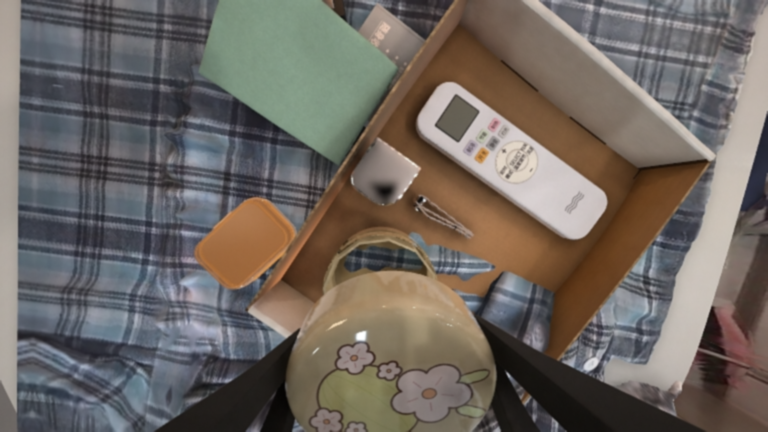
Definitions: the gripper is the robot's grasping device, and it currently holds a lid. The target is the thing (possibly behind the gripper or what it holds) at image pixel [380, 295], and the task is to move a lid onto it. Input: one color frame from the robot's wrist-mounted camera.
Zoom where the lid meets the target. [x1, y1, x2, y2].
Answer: [210, 112, 530, 432]
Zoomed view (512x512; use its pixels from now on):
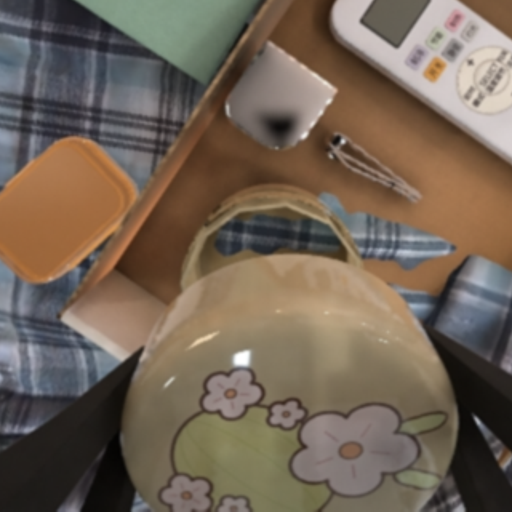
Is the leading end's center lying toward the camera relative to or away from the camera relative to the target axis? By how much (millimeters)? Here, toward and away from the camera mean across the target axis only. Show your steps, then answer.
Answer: Leading end at [287, 381], target at [273, 293]
Gap along the axis ≈ 41.0 mm
Pushed straight on, it lands at [282, 307]
Its miss has a component of 14.2 px away from the camera
Scale that way ≈ 2.59 px/mm
Offset = 14.2 / 2.59 = 5.5 mm
Answer: Away, 5.5 mm
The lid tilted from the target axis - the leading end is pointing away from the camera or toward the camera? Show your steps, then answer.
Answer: If it were straight, the lid would be seen about 35° from end-on
It's seen about 47° from end-on
Its tail end leans 47 - 35 = 12° away from the camera, so its leading end points toward the camera
Answer: Toward
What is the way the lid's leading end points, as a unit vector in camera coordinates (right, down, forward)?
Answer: [-0.03, -0.29, 0.96]
